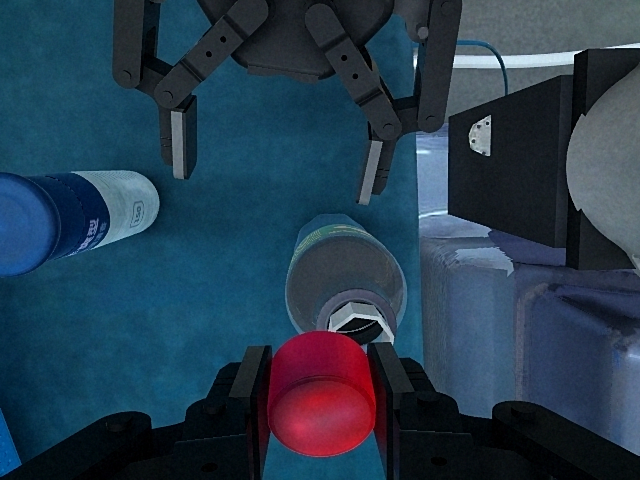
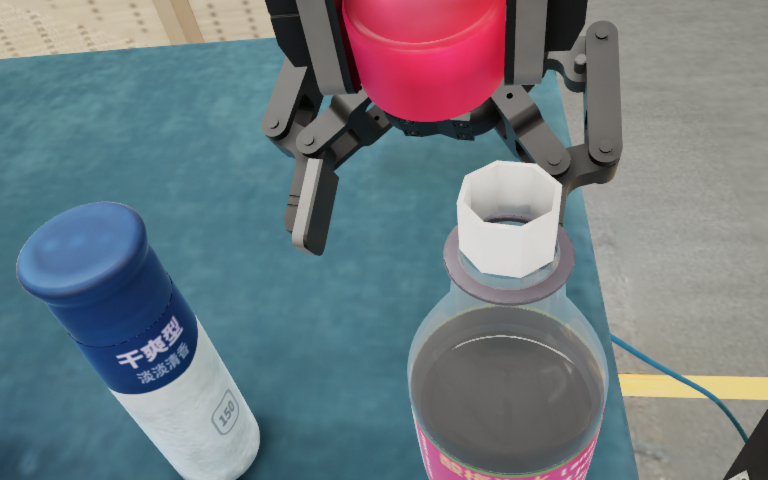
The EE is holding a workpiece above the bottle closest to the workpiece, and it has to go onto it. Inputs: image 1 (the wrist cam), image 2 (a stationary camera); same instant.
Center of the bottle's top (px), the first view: (361, 345)
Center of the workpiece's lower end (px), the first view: (320, 372)
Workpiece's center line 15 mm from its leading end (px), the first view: (321, 408)
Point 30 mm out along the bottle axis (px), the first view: (371, 377)
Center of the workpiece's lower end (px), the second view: (432, 61)
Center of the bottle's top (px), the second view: (509, 193)
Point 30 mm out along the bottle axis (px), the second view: (512, 81)
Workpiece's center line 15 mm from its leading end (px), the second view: (425, 4)
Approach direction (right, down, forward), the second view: [0.12, 0.68, 0.72]
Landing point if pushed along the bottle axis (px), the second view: (441, 184)
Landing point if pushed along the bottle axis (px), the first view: (317, 336)
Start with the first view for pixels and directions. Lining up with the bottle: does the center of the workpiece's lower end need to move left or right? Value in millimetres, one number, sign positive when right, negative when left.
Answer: 15
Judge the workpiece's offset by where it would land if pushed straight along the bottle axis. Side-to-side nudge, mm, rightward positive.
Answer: 15 mm
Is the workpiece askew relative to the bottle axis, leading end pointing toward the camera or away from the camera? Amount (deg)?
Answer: Toward, 17 degrees
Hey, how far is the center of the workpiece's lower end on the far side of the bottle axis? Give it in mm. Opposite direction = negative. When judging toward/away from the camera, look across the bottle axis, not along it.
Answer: -6
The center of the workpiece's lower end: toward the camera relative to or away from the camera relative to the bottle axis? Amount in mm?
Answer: Toward, 6 mm
